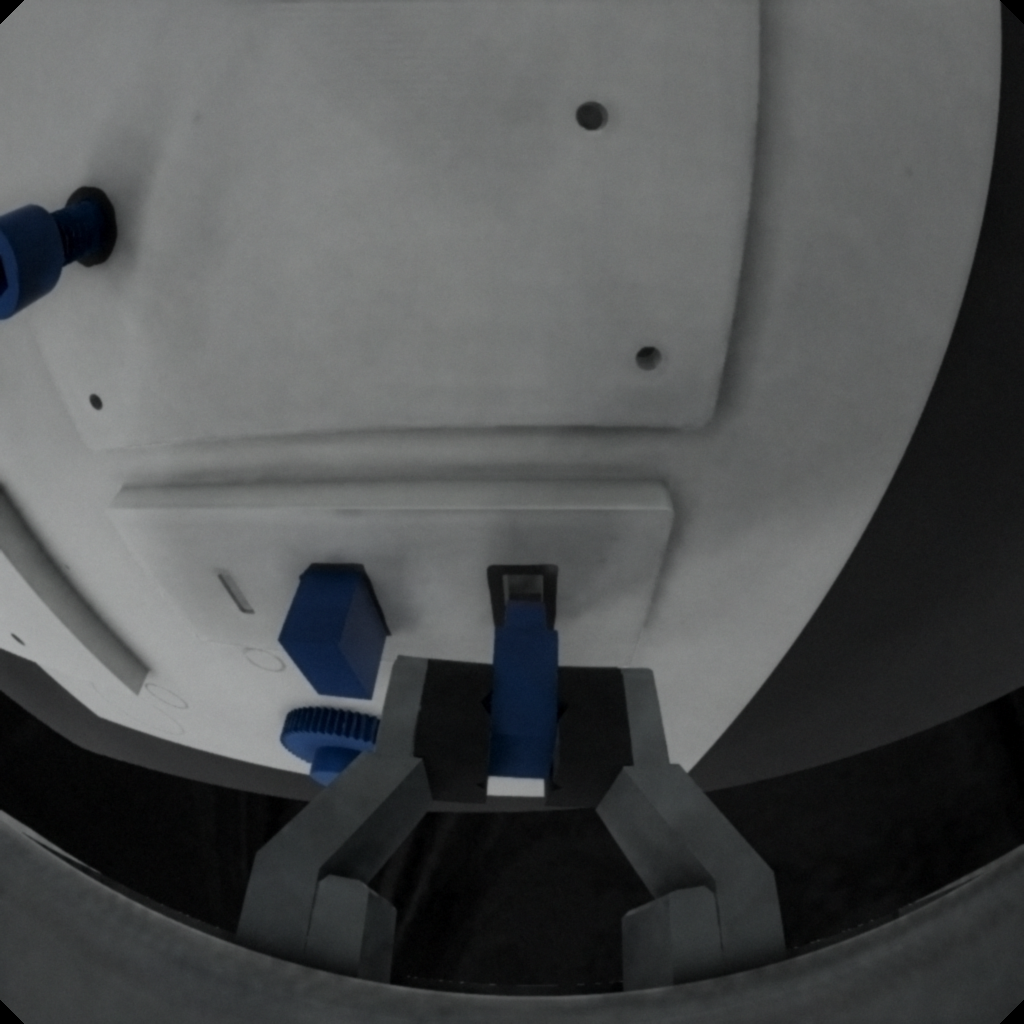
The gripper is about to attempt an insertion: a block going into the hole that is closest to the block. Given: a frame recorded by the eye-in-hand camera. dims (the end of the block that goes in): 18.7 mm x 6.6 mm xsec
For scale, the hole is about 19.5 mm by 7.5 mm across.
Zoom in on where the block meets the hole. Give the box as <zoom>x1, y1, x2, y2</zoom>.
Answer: <zoom>340, 510, 650, 820</zoom>
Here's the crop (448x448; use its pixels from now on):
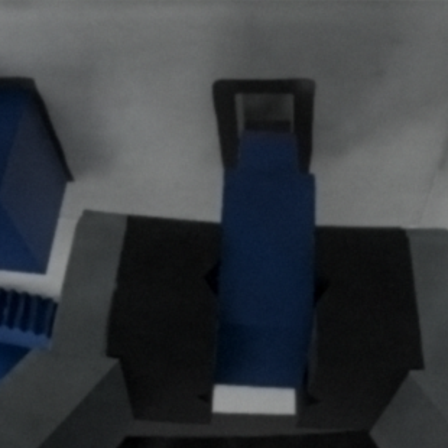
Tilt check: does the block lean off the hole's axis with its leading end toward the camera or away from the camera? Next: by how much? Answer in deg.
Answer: away, 20°
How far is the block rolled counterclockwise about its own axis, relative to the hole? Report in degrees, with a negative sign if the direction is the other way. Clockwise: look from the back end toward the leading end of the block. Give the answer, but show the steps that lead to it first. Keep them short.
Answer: Across its leading end, its midline runs from (236, 191) to (288, 195)
Matched to the hole, that would run from (236, 193) to (288, 193)
So it's rolled about 5° clockwise
Answer: -5
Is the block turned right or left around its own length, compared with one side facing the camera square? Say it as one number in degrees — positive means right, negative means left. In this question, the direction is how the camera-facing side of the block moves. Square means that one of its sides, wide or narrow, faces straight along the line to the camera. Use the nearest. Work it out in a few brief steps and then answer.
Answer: Across its leading end, its midline runs from (236, 191) to (288, 195)
Square to the camera, that would run from (236, 193) to (288, 193)
So it's rolled about 4° right
Answer: +4
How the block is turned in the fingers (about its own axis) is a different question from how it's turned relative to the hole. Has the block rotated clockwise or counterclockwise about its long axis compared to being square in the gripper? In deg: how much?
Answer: 0°
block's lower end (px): (262, 193)
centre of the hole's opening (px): (265, 139)
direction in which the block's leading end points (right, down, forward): [0.02, -0.38, 0.92]
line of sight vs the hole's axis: 54°
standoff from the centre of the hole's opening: 8.6 mm
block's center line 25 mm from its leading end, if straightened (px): (256, 384)
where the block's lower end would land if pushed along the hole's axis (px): (263, 138)
